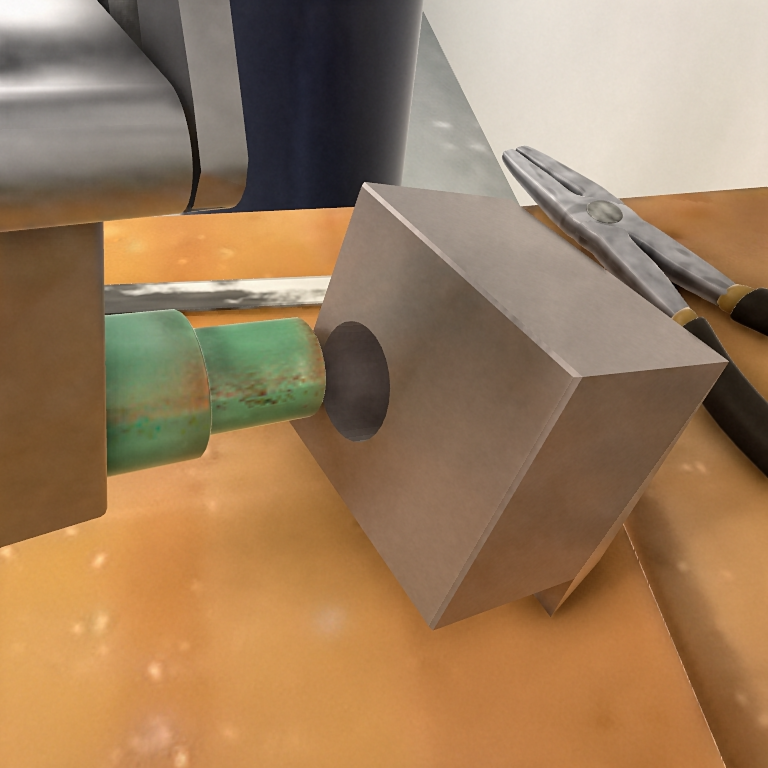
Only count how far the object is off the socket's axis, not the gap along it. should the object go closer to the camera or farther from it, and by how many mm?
closer to the camera, 9.0 mm
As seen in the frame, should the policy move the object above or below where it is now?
Below
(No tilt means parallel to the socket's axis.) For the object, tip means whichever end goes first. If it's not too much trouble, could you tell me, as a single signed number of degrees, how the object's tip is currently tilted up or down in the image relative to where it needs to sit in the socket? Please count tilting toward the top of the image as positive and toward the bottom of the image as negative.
+4°
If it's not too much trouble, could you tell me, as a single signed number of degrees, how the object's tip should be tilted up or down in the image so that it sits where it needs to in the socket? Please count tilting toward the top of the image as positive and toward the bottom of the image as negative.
-4°
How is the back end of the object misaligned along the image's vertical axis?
Tilted down
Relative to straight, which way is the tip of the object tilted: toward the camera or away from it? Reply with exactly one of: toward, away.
toward
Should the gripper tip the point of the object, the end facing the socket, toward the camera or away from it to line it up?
Away from it
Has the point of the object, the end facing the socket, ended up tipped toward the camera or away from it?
Toward the camera
